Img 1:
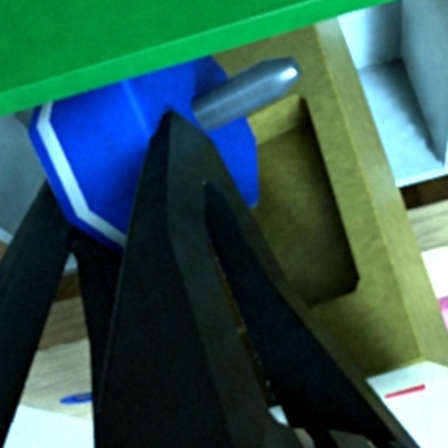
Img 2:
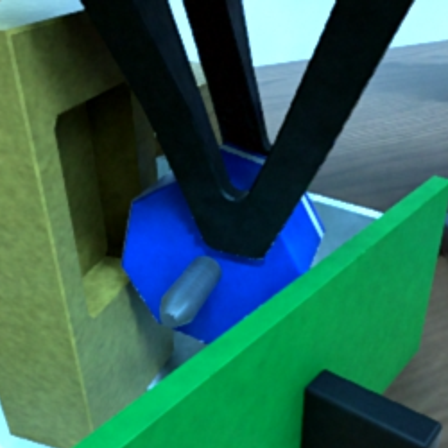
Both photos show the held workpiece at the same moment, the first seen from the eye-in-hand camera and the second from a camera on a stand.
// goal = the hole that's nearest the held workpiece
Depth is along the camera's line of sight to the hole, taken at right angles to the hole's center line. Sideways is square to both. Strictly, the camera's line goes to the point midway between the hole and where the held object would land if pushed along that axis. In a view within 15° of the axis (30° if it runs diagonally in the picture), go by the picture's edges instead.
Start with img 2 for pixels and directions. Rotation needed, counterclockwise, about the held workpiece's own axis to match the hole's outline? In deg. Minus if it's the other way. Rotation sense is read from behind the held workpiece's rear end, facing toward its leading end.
3
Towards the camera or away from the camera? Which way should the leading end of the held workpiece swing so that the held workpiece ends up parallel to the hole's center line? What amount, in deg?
away, 8°
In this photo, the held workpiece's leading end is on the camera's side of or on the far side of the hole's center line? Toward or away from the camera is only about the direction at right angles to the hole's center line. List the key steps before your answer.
Img 2: leading end at [146, 216], hole at [109, 201]
Img 1: leading end at [213, 191], hole at [268, 209]
Let g be the gap along the axis, d the offset away from img 2's camera, and s the offset downward in img 2
s ≈ 2.1 mm
In img 2 it looks 9.7 mm out along the axis: 0.87 g + 0.5 d = 9.7
In img 1 it looks 13.2 mm out along the axis: 0.55 g + 0.78 d + 0.3 s = 13.2
Solving: g = 3.2 mm, d = 13.9 mm
=> far side
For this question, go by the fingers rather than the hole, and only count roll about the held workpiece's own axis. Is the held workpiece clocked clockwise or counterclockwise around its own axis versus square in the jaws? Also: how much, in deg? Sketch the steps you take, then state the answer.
Across its leading end, its midline runs from [139, 249] to [153, 179]
Square in the fingers, that would run from [140, 249] to [152, 179]
So it's rolled about 1° clockwise
=> clockwise, 1°
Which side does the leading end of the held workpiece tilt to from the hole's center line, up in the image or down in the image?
up
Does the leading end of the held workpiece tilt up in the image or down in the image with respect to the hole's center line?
up
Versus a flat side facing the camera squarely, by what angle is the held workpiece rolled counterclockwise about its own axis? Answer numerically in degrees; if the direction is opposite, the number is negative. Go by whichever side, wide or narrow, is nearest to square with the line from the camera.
31
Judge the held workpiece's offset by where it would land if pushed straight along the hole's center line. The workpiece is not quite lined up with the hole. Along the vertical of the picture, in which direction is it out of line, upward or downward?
Downward
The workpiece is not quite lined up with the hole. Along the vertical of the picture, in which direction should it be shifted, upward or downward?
Upward
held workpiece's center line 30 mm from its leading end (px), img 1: [127, 116]
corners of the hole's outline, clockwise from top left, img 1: [193, 145], [303, 89], [363, 288], [232, 336]
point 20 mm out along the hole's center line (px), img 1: [221, 181]
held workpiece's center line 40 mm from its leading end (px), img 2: [289, 273]
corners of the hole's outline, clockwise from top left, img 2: [51, 117], [128, 79], [149, 260], [90, 322]
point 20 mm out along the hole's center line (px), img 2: [186, 212]
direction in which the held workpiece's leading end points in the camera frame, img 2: [-0.92, -0.38, 0.14]
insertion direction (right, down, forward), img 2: [-0.94, -0.17, 0.30]
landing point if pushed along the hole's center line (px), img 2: [135, 214]
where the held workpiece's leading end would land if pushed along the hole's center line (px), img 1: [220, 195]
